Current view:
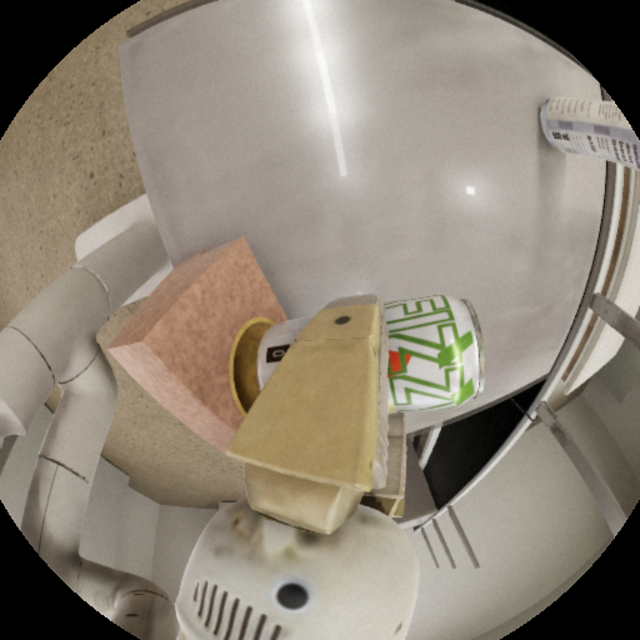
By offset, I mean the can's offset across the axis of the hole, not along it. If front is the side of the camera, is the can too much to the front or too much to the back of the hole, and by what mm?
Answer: Too much to the back, 3.5 mm.
